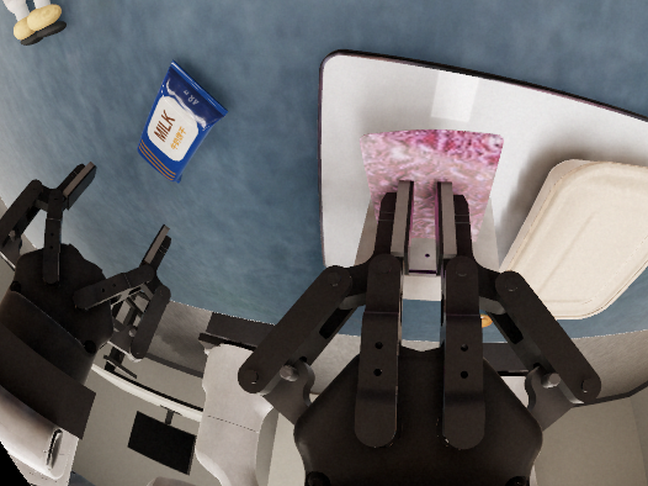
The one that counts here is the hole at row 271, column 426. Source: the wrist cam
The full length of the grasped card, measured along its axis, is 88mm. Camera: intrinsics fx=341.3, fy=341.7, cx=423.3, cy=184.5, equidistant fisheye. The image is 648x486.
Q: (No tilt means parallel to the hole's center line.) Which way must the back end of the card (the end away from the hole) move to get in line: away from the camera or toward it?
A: Away from the camera
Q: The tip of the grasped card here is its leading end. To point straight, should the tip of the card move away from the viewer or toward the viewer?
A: toward
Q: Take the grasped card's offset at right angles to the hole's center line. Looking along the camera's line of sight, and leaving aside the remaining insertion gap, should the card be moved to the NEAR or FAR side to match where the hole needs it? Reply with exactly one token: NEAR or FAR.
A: NEAR
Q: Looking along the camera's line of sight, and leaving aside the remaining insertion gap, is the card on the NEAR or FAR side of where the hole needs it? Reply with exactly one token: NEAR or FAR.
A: FAR
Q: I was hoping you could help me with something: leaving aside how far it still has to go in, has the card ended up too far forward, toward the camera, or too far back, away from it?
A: back
